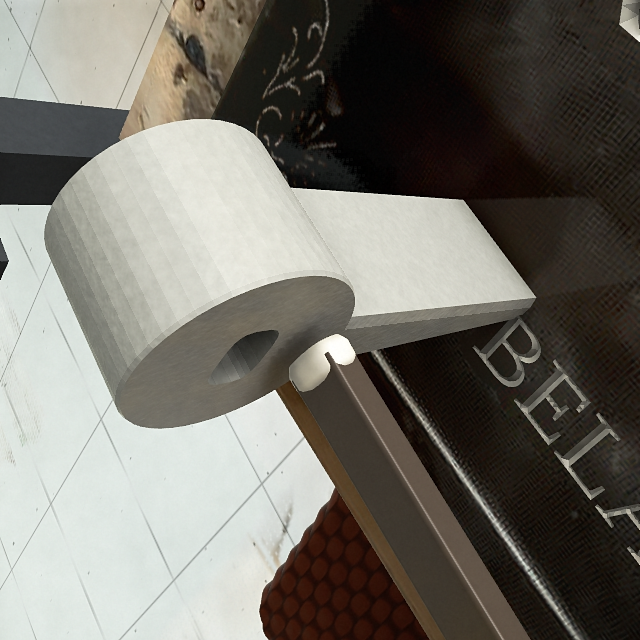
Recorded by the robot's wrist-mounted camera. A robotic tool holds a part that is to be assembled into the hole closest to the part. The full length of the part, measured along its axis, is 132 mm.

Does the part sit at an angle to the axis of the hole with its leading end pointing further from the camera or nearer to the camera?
Nearer
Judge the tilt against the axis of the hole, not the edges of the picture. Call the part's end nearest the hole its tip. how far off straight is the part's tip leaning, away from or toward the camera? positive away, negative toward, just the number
-11.2°
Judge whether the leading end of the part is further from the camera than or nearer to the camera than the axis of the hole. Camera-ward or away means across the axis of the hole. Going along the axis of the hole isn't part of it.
Further
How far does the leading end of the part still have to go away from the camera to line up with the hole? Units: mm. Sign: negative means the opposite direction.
-1.3
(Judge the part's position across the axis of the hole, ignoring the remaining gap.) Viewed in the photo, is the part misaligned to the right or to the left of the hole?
Right
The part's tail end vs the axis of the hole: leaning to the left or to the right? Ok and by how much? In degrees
1.4 degrees right
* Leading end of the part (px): [311, 349]
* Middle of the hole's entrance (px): [243, 358]
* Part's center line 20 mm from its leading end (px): [397, 490]
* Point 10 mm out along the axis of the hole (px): [279, 426]
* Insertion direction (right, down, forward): [-0.47, -0.79, 0.38]
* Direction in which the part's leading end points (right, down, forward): [-0.51, -0.84, 0.20]
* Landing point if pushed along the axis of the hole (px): [300, 330]
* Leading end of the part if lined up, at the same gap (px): [253, 377]
